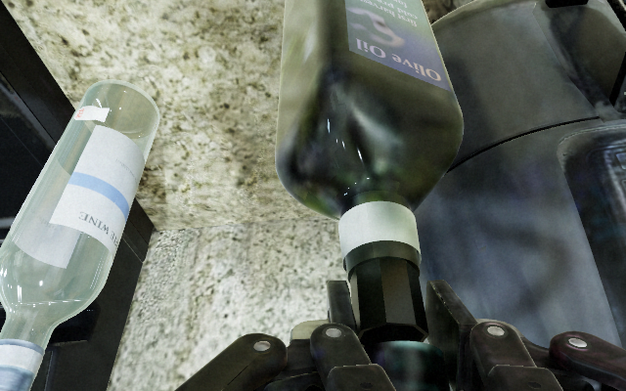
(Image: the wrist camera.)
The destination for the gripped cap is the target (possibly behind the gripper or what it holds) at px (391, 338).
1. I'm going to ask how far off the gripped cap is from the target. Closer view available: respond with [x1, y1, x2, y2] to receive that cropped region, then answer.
[330, 251, 470, 391]
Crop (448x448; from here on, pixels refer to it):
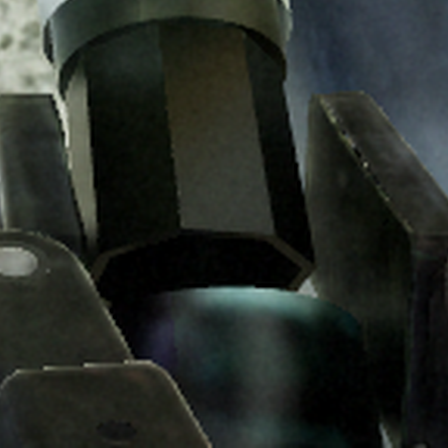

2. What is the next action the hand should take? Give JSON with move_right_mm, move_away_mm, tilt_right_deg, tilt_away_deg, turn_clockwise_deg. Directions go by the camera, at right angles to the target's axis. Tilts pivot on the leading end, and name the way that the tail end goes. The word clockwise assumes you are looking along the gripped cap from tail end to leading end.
{"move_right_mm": -0.5, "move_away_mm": 5.6, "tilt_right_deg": 0, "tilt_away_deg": -1, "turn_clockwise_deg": 0}

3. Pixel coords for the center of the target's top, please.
(195, 280)

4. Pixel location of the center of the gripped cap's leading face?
(208, 346)

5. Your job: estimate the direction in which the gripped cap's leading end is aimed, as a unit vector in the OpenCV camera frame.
[0.00, -0.77, 0.64]

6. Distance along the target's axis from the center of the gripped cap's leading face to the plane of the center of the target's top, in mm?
9.4 mm

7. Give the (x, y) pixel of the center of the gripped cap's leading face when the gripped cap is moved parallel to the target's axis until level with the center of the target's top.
(196, 258)

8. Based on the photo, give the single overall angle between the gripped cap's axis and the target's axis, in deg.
1.5
